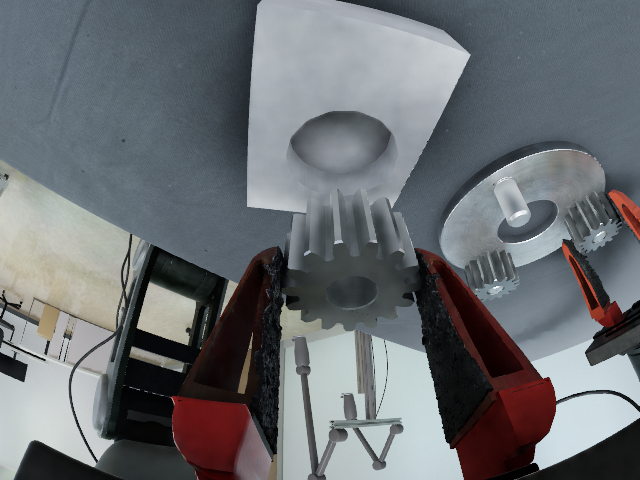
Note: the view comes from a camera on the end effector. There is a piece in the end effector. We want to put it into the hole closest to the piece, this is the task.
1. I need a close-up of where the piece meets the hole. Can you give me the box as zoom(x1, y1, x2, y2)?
zoom(110, 0, 470, 360)
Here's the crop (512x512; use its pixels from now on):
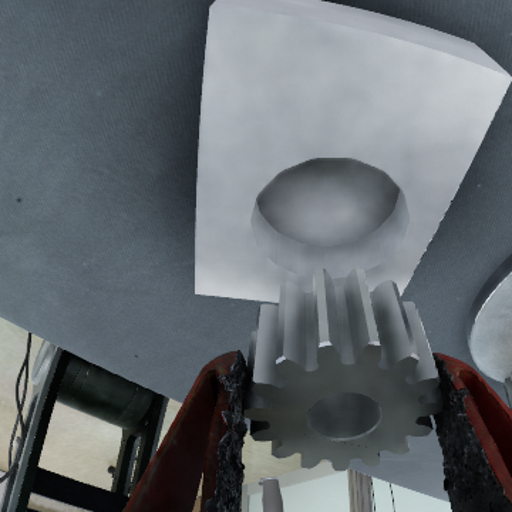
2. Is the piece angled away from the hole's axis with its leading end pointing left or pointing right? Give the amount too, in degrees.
Left, 1.3°
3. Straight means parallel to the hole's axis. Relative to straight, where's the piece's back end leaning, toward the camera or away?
It's leaning toward the camera.
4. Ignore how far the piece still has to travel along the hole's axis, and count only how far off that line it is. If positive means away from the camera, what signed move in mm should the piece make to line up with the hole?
-11 mm
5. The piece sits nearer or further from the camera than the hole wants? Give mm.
Further, 11 mm.
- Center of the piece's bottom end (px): (336, 339)
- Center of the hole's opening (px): (330, 224)
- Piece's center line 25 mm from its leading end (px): (344, 418)
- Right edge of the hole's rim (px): (409, 219)
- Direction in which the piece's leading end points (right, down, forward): [0.00, -0.66, 0.75]
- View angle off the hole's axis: 39.9°
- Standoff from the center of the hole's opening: 30 mm
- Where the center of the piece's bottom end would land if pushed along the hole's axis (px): (330, 254)
